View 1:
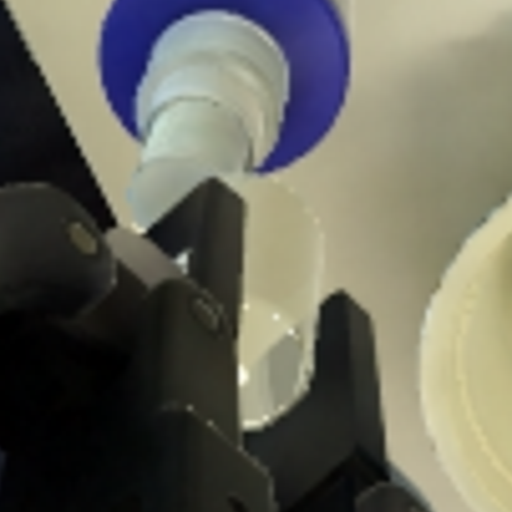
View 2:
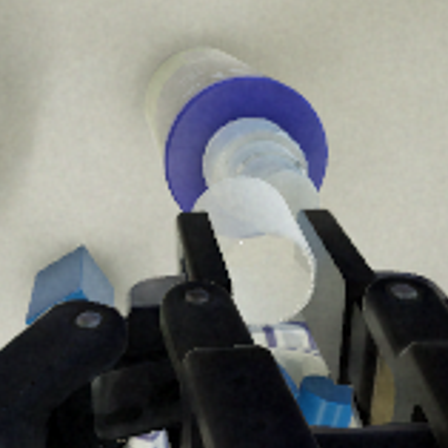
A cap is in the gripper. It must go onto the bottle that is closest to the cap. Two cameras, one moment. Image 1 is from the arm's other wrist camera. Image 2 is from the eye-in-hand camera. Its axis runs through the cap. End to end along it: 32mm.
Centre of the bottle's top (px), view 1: (180,203)
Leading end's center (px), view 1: (246,243)
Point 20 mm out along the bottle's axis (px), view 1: (159,277)
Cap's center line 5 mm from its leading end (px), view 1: (244,260)
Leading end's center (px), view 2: (238,224)
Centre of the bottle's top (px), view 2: (284,205)
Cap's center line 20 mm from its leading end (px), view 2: (254,257)
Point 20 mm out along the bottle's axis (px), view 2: (304,230)
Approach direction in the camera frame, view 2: [0.00, -0.28, 0.96]
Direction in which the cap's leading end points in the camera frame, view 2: [-0.02, -0.35, 0.94]
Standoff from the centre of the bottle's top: 2.0 mm
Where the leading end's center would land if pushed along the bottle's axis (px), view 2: (237,222)
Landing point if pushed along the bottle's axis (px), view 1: (247,236)
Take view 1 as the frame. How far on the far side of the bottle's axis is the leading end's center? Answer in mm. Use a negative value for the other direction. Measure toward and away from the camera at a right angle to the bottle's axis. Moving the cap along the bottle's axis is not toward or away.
2.7
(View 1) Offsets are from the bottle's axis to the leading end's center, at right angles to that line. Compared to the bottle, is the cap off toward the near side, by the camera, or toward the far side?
Toward the far side, 2.7 mm.
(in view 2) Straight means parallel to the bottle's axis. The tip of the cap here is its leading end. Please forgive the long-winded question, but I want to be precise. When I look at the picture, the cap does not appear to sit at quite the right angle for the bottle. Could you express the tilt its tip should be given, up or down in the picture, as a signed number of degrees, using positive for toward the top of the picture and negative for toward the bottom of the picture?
-4°
